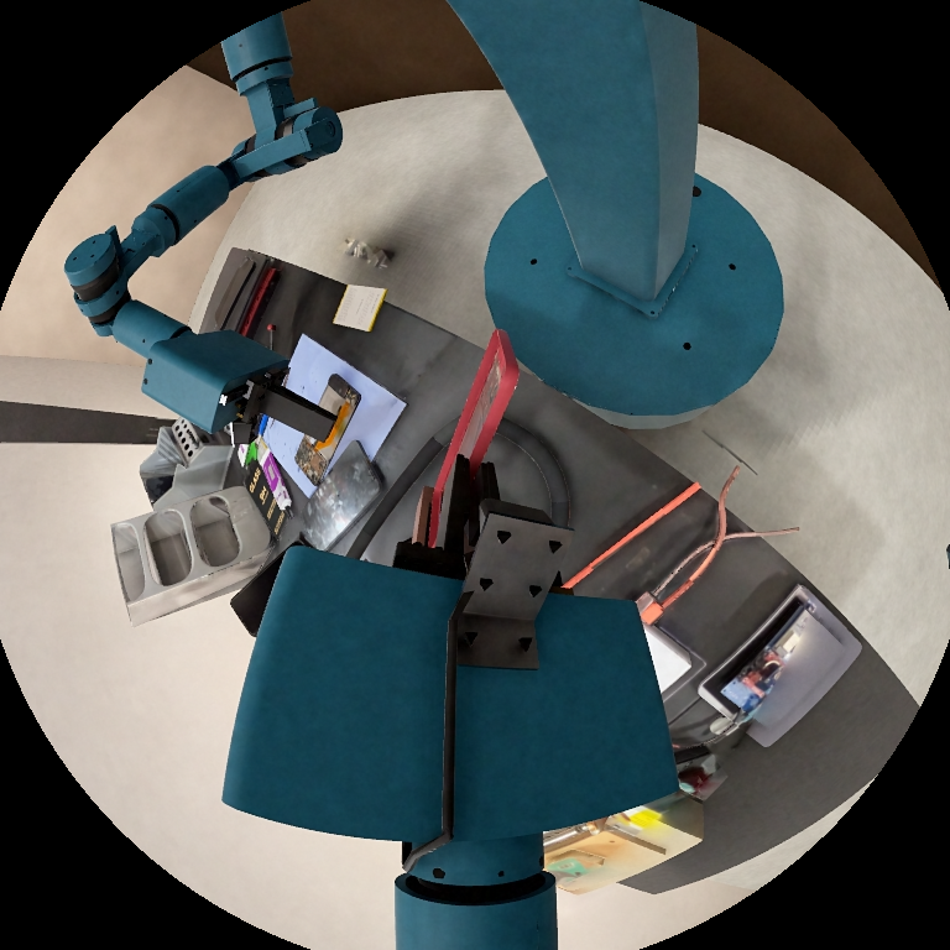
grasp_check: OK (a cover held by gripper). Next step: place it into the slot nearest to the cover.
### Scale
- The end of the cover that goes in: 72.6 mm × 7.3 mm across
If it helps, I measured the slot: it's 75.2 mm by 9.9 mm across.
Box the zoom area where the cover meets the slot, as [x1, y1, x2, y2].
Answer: [250, 290, 610, 650]
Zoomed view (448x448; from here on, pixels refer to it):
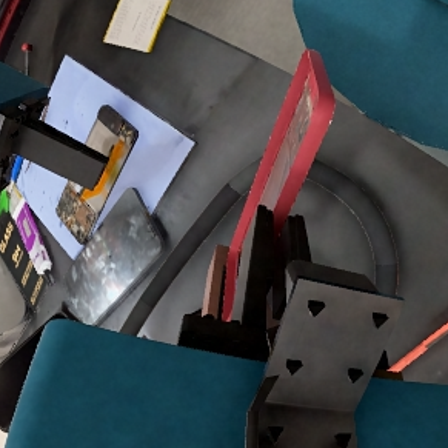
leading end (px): [229, 292]
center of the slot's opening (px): [225, 315]
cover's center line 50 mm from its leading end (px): [252, 235]
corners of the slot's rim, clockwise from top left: [223, 270], [237, 273], [229, 368], [212, 364]
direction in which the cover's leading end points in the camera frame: [-0.33, 0.72, 0.61]
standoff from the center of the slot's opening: 0.0104 m
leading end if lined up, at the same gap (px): [229, 305]
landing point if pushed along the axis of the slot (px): [226, 302]

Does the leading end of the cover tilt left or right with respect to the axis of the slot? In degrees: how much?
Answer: left, 1 degree

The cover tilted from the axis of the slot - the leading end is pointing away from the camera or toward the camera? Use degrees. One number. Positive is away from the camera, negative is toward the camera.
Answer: -1

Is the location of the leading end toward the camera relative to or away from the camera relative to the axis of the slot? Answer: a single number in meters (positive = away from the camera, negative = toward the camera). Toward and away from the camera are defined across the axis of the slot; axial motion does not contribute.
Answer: 0.0104

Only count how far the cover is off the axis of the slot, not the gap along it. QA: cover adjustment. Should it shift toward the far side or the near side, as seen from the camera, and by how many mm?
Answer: Near side, 10.4 mm
